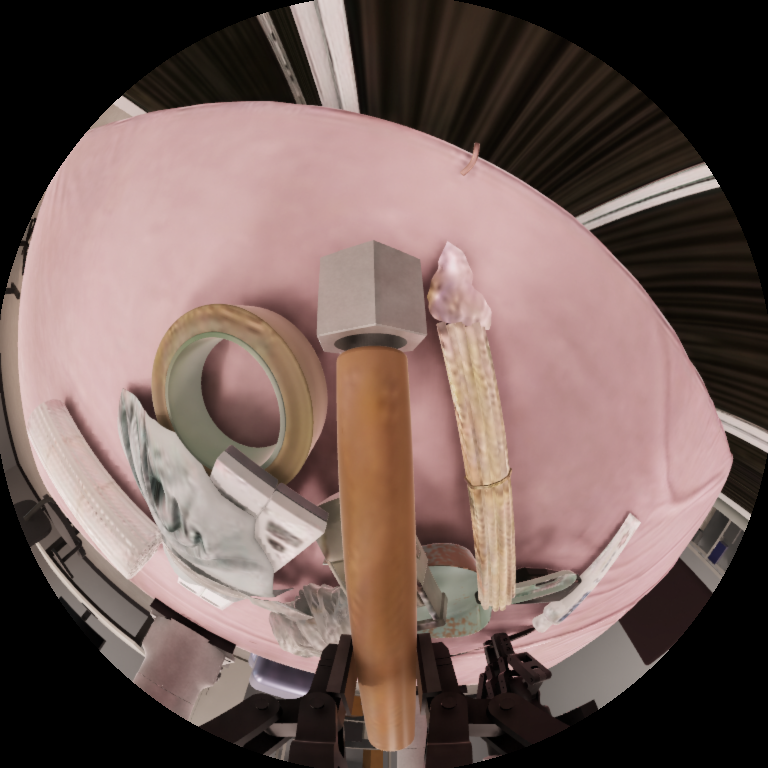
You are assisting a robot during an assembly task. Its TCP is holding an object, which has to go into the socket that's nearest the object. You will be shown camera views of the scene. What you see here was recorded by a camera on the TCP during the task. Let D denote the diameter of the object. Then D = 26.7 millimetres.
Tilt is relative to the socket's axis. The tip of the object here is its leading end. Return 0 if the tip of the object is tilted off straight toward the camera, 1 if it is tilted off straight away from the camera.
1
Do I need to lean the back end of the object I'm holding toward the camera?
No.
